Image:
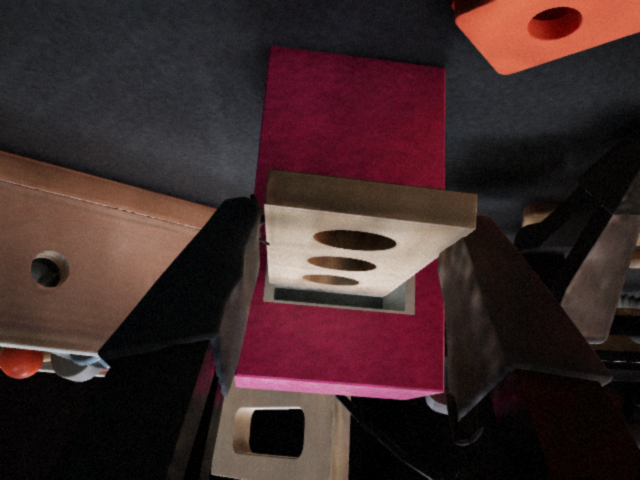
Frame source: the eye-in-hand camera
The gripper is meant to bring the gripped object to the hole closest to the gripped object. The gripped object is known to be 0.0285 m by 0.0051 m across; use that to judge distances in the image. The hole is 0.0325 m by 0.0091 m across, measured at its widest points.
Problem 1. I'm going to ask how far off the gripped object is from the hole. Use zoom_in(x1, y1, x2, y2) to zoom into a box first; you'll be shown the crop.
zoom_in(150, 100, 450, 400)
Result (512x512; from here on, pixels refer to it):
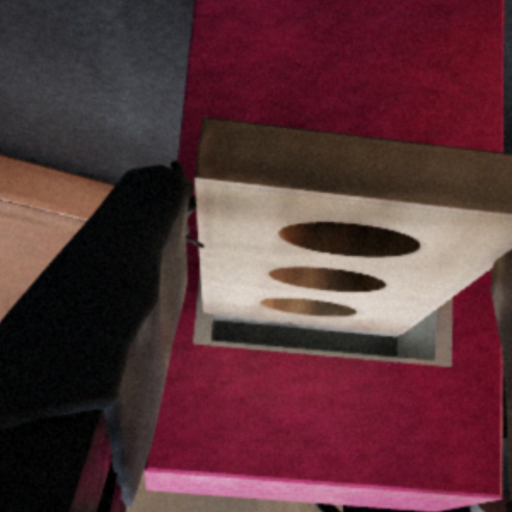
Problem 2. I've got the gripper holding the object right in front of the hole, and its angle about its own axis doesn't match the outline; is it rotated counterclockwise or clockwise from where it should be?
It's rotated 2° clockwise from where it should be.
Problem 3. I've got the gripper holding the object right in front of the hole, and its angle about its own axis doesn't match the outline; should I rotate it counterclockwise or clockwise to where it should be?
Rotate it 2° counterclockwise.
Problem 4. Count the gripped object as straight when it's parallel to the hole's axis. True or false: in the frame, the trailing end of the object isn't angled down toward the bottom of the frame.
False
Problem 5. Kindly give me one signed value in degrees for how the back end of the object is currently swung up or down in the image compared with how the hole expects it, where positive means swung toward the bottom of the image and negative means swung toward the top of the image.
+5°
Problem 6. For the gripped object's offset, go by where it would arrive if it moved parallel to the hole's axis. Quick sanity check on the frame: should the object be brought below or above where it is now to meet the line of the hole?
Below
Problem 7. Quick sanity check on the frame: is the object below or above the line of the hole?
Above
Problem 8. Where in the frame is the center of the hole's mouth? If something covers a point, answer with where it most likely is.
(325,320)
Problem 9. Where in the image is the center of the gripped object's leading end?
(304,306)
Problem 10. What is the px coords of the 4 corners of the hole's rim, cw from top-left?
(216,279), (436,300), (435,360), (210,340)
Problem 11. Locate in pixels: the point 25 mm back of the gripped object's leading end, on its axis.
(322,273)
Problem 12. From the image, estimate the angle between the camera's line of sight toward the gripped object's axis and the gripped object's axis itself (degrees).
10
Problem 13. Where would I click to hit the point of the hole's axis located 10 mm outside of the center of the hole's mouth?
(337,303)
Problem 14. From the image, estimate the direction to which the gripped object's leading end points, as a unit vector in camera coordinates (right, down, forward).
[-0.07, 0.22, 0.97]
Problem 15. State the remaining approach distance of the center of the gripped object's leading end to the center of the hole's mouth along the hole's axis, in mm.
2 mm
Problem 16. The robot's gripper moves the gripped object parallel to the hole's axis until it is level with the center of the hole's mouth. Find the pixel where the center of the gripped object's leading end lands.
(302,309)
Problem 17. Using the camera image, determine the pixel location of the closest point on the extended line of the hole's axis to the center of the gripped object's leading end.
(328,316)
